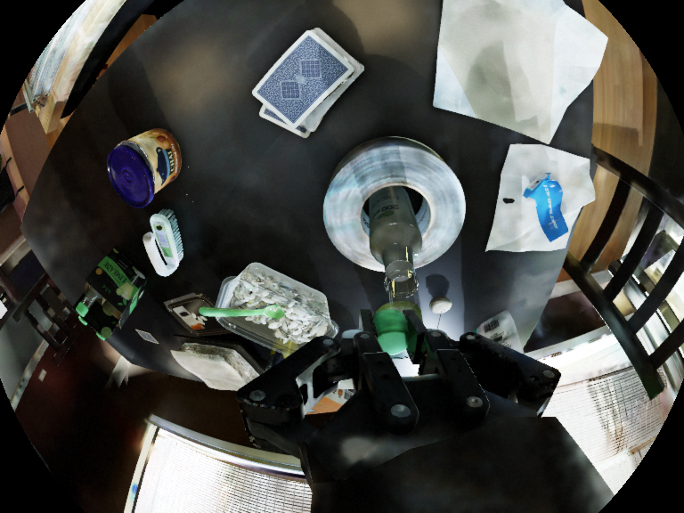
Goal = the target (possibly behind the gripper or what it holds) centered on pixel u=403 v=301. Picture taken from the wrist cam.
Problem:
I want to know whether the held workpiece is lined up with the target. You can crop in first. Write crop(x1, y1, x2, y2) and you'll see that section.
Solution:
crop(330, 260, 440, 370)
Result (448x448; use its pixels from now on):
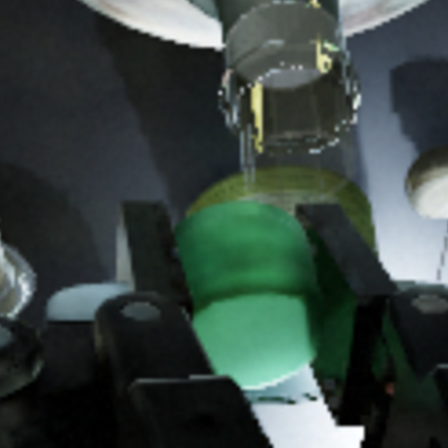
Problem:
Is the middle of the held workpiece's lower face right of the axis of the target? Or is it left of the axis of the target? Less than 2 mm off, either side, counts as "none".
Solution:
Left
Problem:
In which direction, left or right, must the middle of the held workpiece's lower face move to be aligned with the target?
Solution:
Right
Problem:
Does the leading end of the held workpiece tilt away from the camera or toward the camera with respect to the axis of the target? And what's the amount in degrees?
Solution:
Away, 9°
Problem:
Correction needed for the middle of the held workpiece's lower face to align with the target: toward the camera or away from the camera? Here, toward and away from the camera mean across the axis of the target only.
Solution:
Toward
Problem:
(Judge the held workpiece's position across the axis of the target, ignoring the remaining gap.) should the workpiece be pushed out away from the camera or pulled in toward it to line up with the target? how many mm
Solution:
pulled in toward the camera, 3 mm
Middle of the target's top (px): x=299, y=169
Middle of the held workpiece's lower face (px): x=232, y=257
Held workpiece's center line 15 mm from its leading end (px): x=245, y=325
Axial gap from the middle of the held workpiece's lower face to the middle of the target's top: 15 mm
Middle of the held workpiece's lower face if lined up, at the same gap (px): x=307, y=239
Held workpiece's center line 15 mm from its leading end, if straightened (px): x=235, y=335
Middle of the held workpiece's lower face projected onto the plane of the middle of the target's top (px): x=229, y=187
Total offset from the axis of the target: 13 mm
